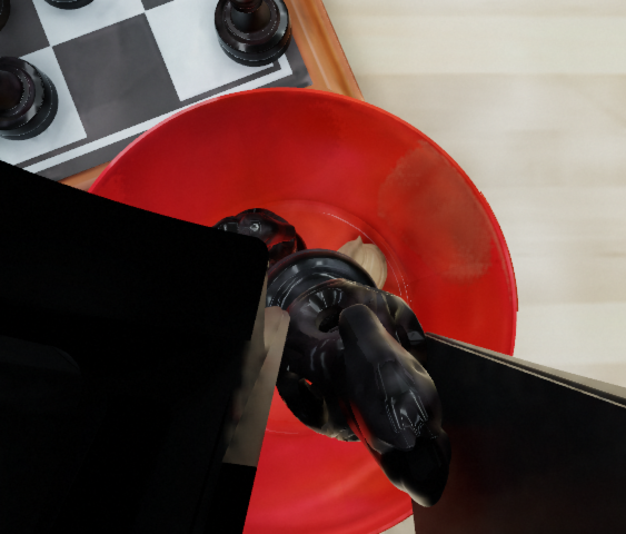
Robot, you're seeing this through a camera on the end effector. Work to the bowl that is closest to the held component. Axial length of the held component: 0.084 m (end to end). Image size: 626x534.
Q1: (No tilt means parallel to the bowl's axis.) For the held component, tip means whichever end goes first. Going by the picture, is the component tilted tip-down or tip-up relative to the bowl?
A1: tip-up

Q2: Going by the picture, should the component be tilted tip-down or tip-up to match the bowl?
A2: tip-down

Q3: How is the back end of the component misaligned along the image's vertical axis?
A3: Tilted down

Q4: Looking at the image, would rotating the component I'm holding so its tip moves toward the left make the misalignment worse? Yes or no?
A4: Yes

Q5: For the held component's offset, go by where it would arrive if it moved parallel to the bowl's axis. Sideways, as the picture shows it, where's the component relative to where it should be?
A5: Too far right

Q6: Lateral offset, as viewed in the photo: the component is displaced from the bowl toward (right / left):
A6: Right
